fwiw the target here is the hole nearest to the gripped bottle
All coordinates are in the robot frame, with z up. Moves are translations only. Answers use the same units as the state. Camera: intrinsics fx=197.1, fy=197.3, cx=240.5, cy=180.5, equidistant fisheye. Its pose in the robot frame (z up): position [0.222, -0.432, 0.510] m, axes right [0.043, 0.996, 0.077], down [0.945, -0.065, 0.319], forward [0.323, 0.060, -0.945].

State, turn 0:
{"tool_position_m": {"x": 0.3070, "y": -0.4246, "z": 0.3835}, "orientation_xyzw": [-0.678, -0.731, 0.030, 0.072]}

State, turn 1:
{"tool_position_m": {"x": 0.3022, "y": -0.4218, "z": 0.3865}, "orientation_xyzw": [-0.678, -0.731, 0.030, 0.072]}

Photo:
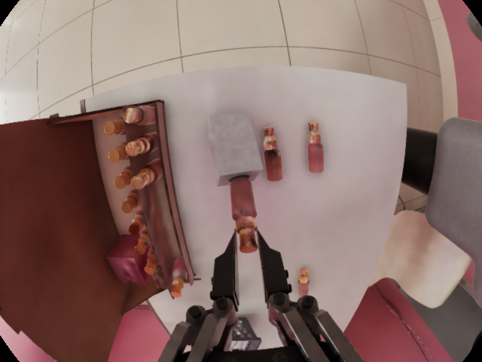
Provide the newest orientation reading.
[-0.678, -0.731, 0.030, 0.072]

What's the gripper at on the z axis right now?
0.3865
